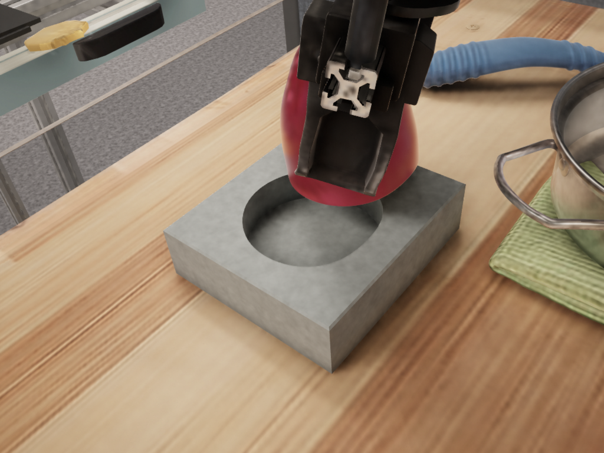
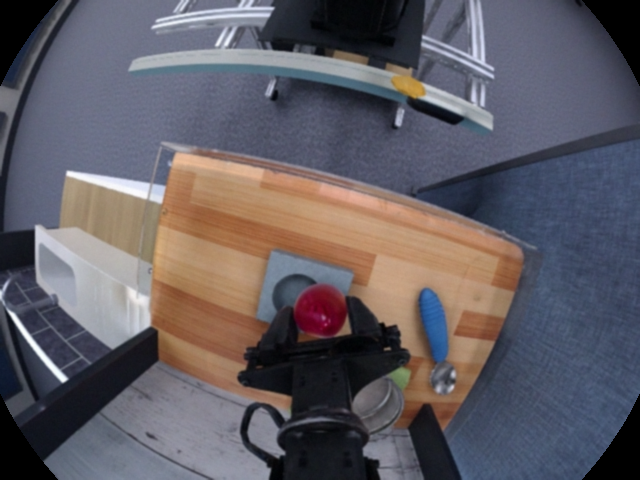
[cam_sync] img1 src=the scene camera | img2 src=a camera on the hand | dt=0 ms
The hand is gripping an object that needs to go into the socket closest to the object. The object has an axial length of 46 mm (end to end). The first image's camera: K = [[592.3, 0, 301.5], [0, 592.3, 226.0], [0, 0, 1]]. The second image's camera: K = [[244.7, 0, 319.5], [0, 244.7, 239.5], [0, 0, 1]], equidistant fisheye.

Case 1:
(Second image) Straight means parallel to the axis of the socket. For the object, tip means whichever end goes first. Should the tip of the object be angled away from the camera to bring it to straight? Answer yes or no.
no

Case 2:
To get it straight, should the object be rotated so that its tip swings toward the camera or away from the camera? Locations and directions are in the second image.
Toward the camera

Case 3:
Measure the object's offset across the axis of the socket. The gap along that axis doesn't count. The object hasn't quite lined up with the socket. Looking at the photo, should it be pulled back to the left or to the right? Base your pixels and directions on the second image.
It should be pulled back to the left.

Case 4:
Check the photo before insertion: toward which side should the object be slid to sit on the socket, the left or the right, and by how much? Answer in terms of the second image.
The left, 21.1 mm
